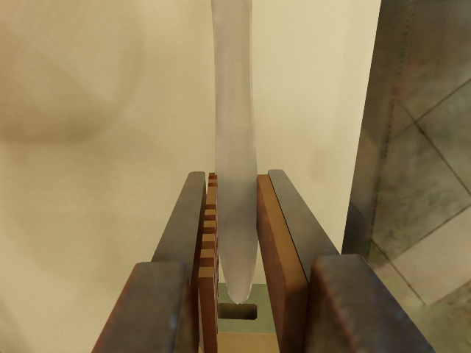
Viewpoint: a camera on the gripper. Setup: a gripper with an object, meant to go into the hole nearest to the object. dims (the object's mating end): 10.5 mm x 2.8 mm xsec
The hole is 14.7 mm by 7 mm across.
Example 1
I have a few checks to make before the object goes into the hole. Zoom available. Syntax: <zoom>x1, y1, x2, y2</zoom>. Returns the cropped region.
<zoom>130, 163, 320, 353</zoom>
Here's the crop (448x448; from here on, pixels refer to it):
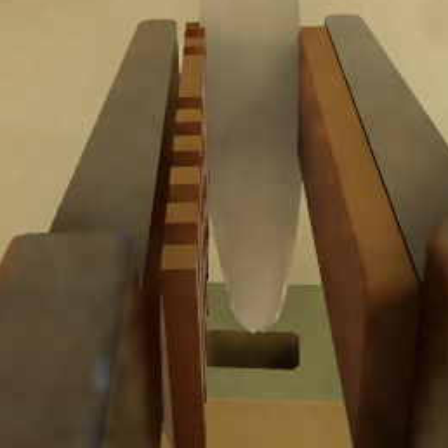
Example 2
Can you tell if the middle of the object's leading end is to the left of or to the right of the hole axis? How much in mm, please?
right, 1.0 mm
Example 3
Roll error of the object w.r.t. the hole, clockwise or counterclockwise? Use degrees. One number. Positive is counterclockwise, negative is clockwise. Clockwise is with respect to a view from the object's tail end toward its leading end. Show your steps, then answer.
Across its leading end, its midline runs from [239, 326] to [275, 324]
Matched to the hole, that would run from [239, 324] to [276, 325]
So it's rolled about 8° counterclockwise
Answer: 8
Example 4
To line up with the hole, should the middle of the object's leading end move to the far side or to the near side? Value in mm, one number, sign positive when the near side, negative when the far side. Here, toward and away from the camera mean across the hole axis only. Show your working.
Leading end at [257, 325], hole at [250, 349]
Gap along the axis ≈ 19.5 mm
Pushed straight in, it lands at [260, 437]
Its miss has a component of 88.7 px to the near side
Scale that way ≈ 6.1 px/mm
Offset = 88.7 / 6.1 = 14.5 mm
Answer: -14.5
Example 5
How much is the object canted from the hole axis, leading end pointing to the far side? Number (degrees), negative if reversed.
-5
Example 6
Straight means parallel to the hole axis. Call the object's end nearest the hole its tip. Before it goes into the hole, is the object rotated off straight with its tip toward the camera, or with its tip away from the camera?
It's rotated with its tip toward the camera.
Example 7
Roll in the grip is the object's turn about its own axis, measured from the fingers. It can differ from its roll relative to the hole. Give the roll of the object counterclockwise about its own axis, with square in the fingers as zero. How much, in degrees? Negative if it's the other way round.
2
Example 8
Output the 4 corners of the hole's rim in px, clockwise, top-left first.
[205, 329], [299, 332], [299, 370], [199, 366]
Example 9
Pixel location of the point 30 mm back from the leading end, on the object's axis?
[251, 95]
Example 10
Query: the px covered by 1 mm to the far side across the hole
5.3
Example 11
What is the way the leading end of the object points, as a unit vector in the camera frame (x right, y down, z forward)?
[0.03, 0.95, 0.30]
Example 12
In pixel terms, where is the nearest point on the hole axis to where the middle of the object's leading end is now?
[247, 245]
